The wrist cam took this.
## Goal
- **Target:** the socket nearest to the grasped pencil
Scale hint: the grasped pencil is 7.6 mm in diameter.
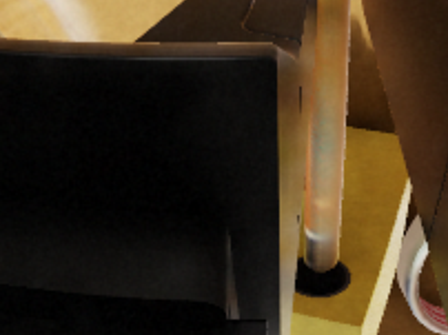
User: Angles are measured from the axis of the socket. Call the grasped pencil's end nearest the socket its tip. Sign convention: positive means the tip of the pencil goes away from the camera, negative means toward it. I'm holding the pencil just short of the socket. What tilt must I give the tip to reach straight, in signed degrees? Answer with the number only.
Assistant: -9
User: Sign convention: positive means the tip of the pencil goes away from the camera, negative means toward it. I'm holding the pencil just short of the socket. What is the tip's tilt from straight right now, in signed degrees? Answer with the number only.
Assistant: 9
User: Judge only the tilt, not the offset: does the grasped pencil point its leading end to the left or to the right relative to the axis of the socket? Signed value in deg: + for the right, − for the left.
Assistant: 3
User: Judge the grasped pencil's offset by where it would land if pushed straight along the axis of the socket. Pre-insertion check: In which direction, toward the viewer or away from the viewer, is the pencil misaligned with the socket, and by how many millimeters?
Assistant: Away from the viewer, 3.5 mm
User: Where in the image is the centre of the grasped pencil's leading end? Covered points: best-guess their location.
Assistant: (320, 263)
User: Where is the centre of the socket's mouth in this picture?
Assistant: (317, 275)
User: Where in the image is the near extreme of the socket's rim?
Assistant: (315, 295)
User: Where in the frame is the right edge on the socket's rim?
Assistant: (347, 278)
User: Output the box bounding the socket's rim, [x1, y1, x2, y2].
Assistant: [288, 257, 346, 295]
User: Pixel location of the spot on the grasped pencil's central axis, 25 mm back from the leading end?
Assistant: (323, 187)
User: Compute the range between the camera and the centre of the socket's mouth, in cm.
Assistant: 16.1 cm
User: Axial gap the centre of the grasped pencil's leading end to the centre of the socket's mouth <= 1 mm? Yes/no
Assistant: yes
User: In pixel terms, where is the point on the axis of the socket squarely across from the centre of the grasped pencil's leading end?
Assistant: (317, 272)
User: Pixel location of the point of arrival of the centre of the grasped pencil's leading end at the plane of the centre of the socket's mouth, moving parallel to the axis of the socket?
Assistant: (320, 266)
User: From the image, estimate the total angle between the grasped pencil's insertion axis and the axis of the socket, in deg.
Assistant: 9
